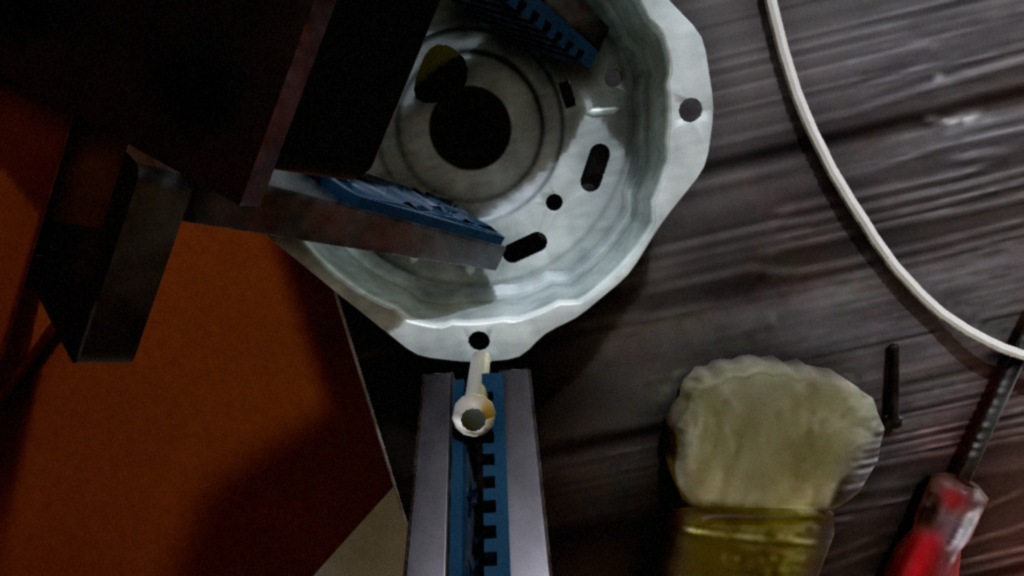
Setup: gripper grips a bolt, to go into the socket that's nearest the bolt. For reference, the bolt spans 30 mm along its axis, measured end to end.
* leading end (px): x=480, y=358
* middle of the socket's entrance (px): x=479, y=341
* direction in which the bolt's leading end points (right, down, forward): [-0.01, -0.23, 0.97]
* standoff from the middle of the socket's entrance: 2.0 mm
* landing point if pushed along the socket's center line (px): x=481, y=355
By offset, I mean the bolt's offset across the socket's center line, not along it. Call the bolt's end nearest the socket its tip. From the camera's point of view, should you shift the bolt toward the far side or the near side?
The near side
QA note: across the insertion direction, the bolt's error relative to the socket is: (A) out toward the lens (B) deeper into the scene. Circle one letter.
B
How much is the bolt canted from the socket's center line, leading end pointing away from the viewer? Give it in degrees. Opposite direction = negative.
-1
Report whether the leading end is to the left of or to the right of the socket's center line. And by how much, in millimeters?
right, 1.0 mm
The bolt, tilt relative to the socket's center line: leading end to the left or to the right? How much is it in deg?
left, 1°
